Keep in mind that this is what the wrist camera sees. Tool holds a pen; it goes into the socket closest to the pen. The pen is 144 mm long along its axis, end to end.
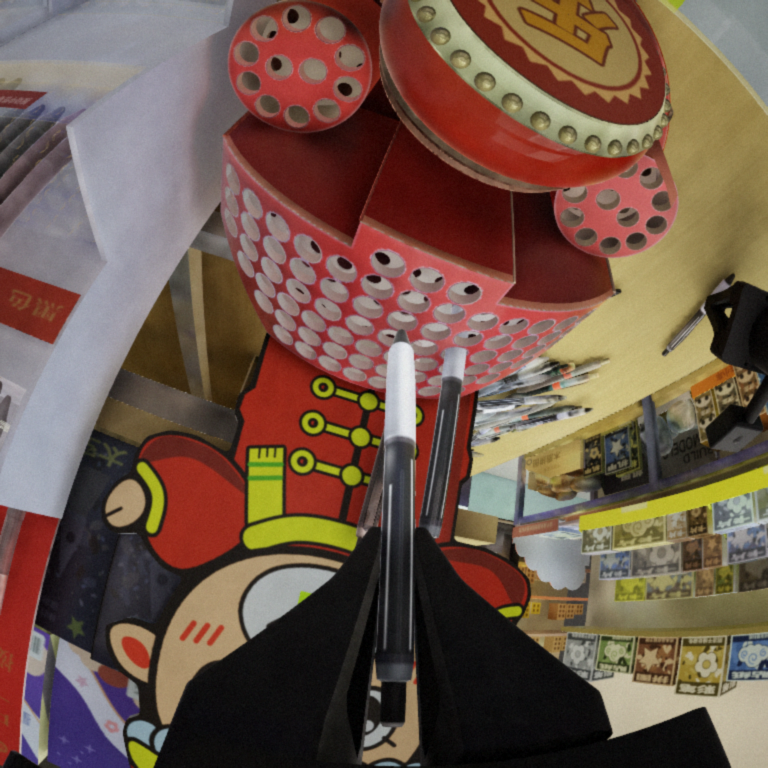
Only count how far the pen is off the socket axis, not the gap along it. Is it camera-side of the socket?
Yes.
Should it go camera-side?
No.
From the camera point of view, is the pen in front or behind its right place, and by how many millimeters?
In front, 3 mm
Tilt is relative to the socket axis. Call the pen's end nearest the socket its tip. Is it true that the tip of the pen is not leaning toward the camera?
Yes
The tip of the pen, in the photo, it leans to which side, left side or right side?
left
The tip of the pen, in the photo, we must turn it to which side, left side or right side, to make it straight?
right
